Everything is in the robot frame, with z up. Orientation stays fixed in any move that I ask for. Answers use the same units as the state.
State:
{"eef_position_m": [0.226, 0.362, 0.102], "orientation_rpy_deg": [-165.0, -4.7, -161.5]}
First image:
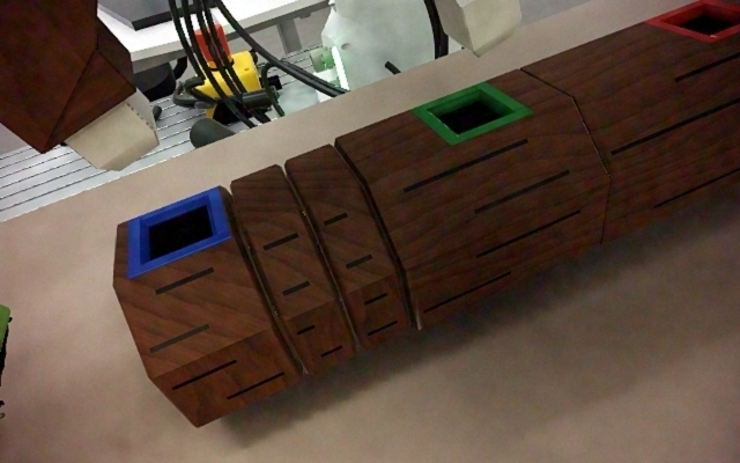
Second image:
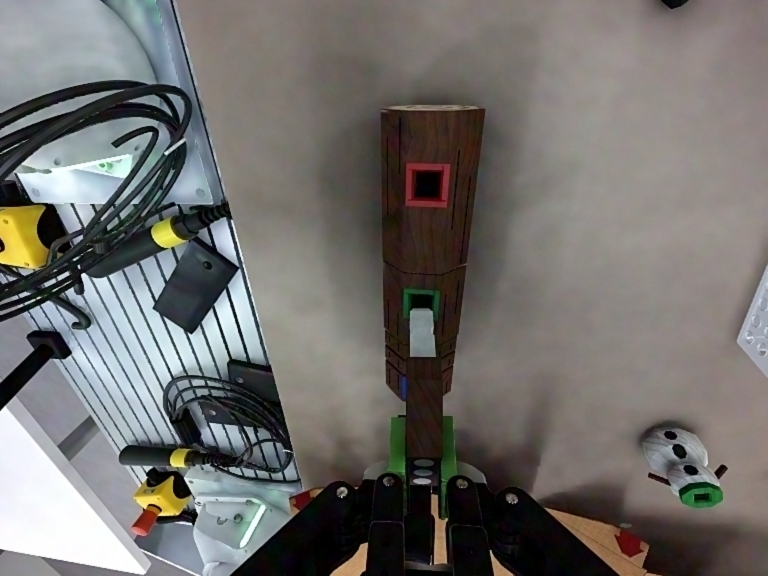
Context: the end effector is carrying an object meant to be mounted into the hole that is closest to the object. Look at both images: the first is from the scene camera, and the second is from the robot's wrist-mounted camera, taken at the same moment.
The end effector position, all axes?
[0.226, 0.362, 0.102]

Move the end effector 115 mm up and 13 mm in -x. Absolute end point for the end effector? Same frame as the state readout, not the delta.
[0.213, 0.362, 0.217]
